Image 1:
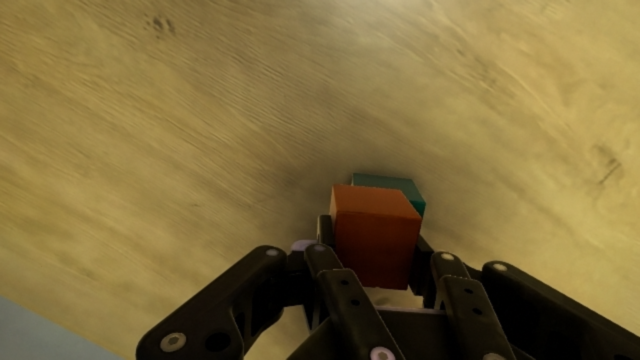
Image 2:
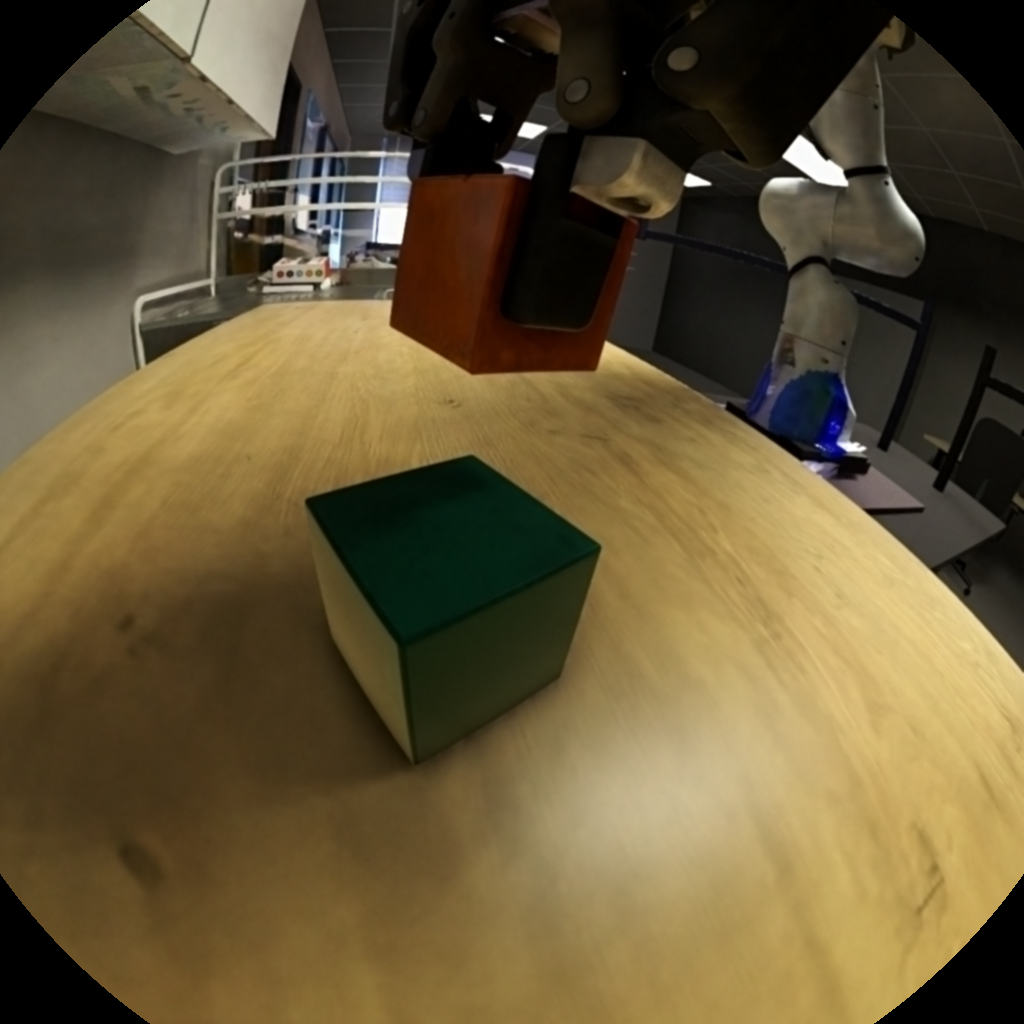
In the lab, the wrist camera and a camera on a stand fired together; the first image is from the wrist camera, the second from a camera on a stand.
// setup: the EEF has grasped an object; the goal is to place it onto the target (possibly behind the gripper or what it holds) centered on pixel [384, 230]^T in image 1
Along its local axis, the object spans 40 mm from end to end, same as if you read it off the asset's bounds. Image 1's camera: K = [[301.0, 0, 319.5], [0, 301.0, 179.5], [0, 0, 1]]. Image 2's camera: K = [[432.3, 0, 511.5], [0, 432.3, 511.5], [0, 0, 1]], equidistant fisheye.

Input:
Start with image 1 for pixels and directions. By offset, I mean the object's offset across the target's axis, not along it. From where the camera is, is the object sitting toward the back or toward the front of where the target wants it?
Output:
front
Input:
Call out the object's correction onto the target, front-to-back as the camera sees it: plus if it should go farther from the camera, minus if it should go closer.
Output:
+28.3 mm
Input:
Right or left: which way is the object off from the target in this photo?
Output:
It's off to the left.
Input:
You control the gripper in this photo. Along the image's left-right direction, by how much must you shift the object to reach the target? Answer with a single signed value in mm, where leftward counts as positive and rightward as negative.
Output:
-12.3 mm
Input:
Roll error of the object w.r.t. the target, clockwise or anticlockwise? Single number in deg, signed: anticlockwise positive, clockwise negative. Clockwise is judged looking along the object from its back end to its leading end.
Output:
0
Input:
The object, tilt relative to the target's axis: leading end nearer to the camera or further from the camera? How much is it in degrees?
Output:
Further, 1 degree
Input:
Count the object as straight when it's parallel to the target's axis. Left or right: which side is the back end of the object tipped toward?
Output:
Right
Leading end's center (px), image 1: [362, 217]
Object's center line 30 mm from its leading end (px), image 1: [370, 242]
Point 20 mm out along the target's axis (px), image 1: [387, 245]
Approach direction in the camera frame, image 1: [0.09, -0.32, 0.94]
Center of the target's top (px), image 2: [446, 519]
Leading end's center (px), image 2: [490, 346]
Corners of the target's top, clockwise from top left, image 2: [302, 496], [473, 452], [606, 544], [399, 644]
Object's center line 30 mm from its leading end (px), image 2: [516, 230]
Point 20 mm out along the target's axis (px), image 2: [451, 435]
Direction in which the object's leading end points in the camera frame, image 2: [-0.21, 0.80, 0.57]
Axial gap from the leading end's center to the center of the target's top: 0.0323 m
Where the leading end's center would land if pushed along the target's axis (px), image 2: [478, 460]
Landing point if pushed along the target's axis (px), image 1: [360, 197]
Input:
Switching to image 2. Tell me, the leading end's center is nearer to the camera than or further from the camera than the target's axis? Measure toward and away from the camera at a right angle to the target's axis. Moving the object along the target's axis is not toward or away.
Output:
Further
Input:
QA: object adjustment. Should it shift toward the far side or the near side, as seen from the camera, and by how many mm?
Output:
Near side, 30.2 mm
